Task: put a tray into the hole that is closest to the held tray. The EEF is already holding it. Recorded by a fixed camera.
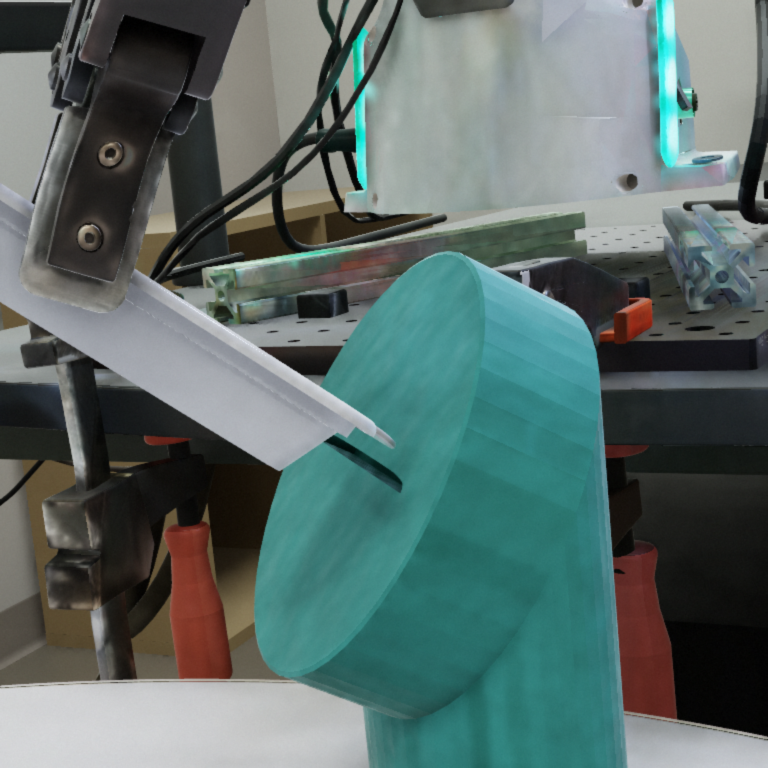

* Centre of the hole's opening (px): x=358, y=457
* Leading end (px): x=370, y=431
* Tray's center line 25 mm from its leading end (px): x=290, y=381
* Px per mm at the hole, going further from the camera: 1.2
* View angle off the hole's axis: 70°
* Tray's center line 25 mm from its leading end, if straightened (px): x=284, y=394
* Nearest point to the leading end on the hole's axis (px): x=338, y=448
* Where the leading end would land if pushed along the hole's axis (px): x=390, y=440
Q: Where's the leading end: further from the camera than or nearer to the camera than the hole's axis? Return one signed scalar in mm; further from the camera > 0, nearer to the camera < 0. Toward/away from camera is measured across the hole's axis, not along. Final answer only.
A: -18
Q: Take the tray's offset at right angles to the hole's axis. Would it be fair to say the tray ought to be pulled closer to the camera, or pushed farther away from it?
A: pushed
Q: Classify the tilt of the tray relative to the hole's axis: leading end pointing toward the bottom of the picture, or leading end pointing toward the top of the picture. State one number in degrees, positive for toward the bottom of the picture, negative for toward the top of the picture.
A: 8
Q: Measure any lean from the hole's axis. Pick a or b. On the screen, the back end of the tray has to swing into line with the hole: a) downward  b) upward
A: a
